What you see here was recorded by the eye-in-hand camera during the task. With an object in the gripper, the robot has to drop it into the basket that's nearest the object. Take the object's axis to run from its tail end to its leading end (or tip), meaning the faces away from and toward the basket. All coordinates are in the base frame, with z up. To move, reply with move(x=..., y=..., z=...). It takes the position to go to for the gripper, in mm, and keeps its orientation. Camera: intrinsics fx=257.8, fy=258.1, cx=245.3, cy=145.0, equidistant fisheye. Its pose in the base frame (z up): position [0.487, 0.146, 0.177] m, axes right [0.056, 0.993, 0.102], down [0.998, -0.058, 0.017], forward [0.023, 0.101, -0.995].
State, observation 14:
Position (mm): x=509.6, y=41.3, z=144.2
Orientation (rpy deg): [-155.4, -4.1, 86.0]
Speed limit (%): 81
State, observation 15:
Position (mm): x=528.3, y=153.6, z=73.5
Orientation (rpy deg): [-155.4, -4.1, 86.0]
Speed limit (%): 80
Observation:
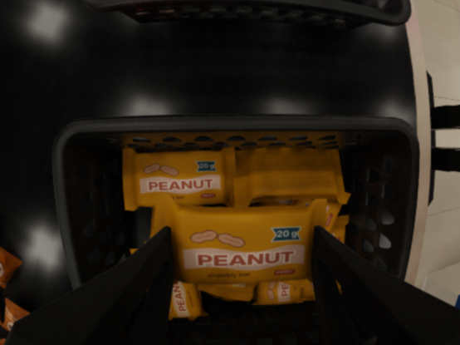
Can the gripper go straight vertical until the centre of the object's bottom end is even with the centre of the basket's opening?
move(x=528.3, y=153.6, z=67.3)

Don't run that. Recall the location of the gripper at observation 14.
x=509.6, y=41.3, z=144.2
